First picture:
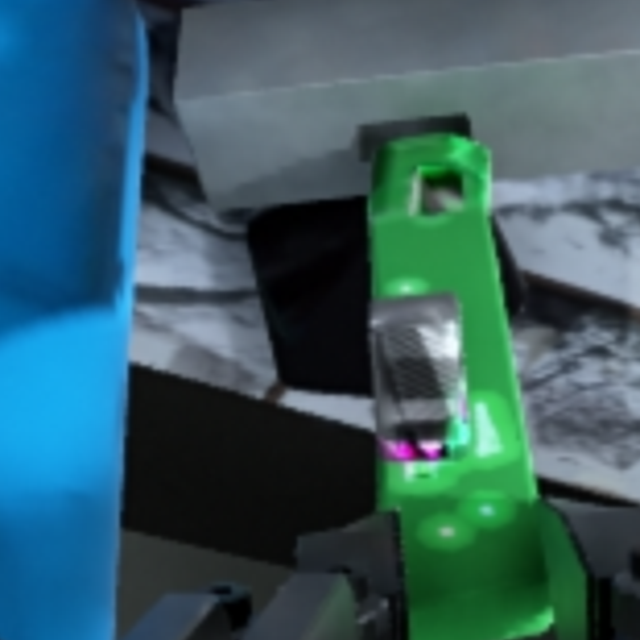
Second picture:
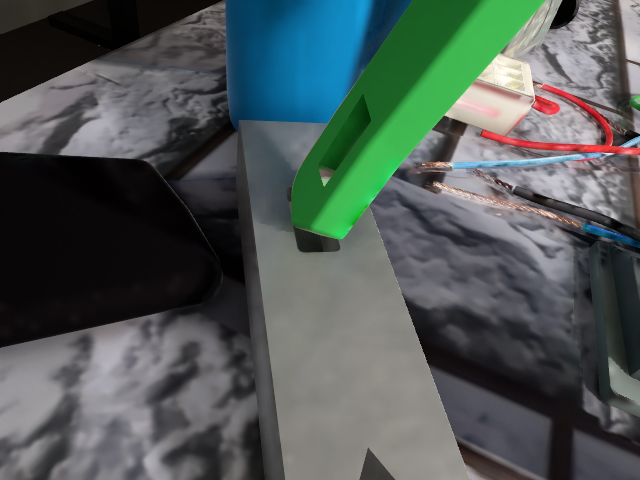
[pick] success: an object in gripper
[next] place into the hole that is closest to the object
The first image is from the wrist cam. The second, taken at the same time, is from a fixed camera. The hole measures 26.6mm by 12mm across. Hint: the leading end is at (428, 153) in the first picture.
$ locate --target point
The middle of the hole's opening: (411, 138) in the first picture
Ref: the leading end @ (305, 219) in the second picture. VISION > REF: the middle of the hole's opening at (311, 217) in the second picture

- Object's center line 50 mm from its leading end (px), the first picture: (435, 269)
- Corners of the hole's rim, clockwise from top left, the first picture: (347, 125), (468, 112), (474, 150), (356, 162)
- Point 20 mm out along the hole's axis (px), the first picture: (414, 206)
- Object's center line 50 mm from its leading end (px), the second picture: (419, 68)
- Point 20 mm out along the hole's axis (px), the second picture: (323, 162)
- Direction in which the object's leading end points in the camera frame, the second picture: [-0.51, 0.62, 0.60]
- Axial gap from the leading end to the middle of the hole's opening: 0.3 cm
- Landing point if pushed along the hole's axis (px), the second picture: (304, 225)
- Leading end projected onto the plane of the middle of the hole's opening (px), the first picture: (428, 145)
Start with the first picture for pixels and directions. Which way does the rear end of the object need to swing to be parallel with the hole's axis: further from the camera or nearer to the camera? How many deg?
Further, 21°
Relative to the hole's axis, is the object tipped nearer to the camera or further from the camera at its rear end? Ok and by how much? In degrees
Nearer, 21°
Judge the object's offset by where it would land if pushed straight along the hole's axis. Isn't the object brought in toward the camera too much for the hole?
No
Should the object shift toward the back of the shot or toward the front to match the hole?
Toward the front
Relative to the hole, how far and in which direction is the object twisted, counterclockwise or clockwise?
It's twisted 4° clockwise.
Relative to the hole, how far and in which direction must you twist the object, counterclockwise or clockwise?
Twist it 4° counterclockwise.
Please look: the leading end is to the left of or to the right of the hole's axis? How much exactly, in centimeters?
Right, 0.4 cm
